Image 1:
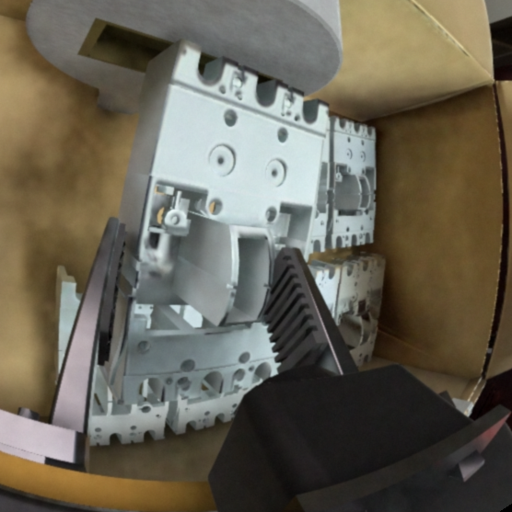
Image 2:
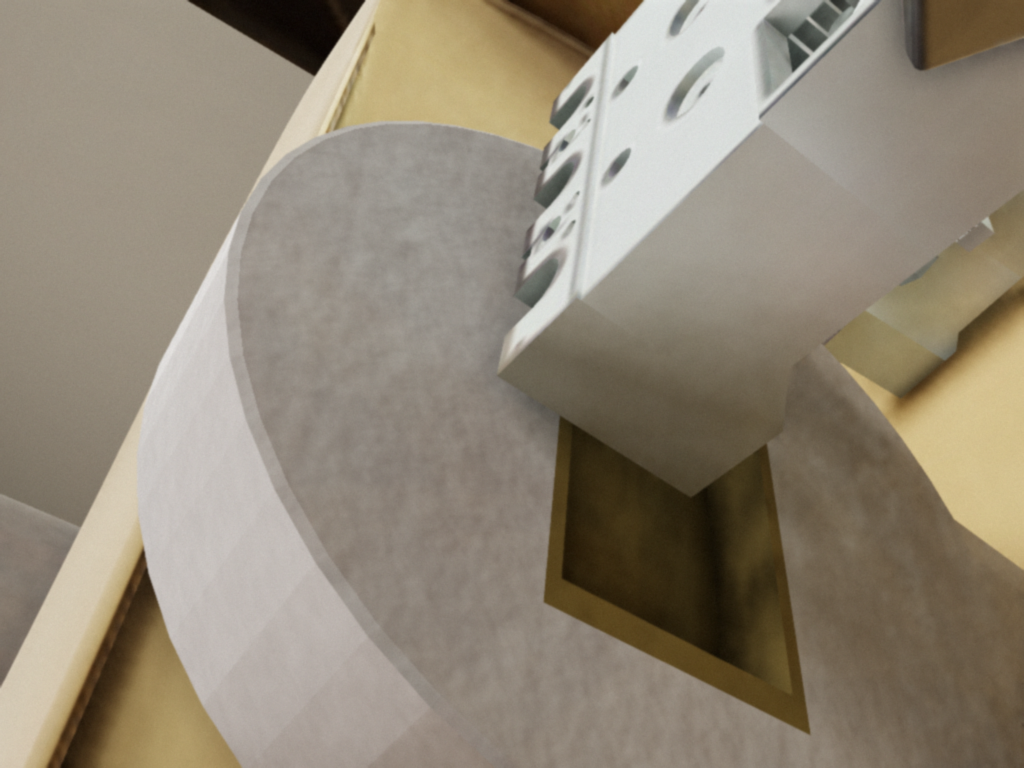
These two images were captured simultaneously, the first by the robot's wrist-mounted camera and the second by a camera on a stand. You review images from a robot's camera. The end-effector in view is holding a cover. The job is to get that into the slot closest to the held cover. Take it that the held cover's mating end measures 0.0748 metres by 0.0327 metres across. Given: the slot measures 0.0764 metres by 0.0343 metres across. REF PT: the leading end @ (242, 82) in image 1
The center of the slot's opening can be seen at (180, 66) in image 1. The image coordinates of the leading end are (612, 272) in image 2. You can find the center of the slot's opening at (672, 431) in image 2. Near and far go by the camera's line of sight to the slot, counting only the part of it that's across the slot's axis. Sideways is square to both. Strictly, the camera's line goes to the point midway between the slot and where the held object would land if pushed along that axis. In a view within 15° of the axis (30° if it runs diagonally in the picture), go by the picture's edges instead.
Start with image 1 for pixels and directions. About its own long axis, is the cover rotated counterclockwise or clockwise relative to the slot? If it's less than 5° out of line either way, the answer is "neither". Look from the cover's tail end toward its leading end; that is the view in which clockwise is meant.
neither

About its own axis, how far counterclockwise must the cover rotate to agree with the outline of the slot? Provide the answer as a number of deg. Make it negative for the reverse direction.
-1

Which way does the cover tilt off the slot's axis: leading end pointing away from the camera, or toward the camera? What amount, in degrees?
1° toward

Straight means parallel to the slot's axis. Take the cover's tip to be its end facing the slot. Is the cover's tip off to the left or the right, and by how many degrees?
The right, 6°
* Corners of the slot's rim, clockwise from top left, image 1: (106, 23), (273, 79), (230, 95), (87, 55)
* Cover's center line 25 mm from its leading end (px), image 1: (232, 140)
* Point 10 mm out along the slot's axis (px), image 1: (177, 88)
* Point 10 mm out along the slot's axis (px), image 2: (715, 388)
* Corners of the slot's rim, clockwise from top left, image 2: (585, 241), (742, 337), (792, 695), (561, 578)
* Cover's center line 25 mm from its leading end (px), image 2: (724, 165)
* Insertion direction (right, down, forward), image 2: [-0.53, 0.64, 0.56]
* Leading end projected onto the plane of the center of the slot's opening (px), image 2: (593, 295)
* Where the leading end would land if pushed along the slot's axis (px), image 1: (243, 71)

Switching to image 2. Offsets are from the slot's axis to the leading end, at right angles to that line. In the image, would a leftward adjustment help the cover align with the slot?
No

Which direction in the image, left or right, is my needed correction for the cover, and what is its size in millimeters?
Right, 22.9 mm
